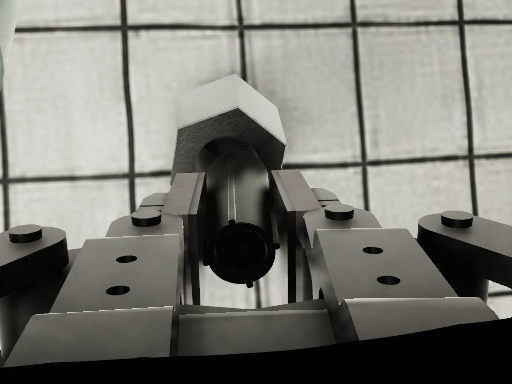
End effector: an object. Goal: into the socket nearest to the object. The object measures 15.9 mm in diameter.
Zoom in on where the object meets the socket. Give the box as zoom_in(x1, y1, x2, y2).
zoom_in(90, 90, 350, 350)
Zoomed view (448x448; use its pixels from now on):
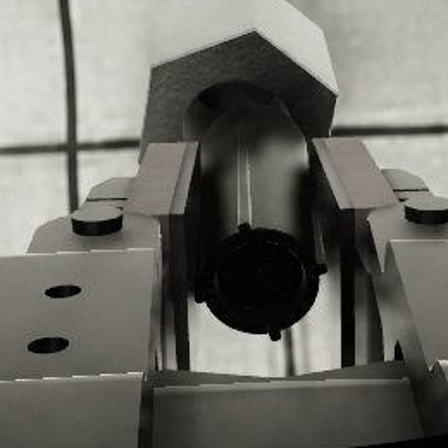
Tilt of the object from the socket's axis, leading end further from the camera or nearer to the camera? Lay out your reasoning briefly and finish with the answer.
If it were straight, the object would be seen about 25° from end-on
It's seen about 21° from end-on
Its tail end leans 25 - 21 = 4° nearer to the camera, so its leading end points further from the camera
So: further
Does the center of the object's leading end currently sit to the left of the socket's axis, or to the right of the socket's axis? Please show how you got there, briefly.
Leading end at (254, 153), socket at (237, 130)
Gap along the axis ≈ 3.5 mm
Pushed straight in, it lands at (253, 144)
Its miss has a component of 15.4 px to the right
Scale that way ≈ 6.56 px/mm
Offset = 15.4 / 6.56 = 2.3 mm
So: right
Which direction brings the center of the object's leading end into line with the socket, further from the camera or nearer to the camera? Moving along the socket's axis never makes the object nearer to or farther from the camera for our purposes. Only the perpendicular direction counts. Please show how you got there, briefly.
Leading end at (254, 153), socket at (237, 130)
Gap along the axis ≈ 3.5 mm
Pushed straight in, it lands at (253, 144)
Its miss has a component of 14.1 px further from the camera
Scale that way ≈ 5.97 px/mm
Offset = 14.1 / 5.97 = 2.4 mm
So: nearer
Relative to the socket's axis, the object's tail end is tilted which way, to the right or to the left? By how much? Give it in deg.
0 degrees
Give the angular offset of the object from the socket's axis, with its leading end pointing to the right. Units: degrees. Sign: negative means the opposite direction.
0
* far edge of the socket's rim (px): (239, 179)
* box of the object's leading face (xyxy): [201, 103, 306, 202]
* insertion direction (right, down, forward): [-0.06, -0.45, 0.89]
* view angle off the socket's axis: 24 degrees
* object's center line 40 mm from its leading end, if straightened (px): (263, 301)
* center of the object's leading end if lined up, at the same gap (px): (237, 140)
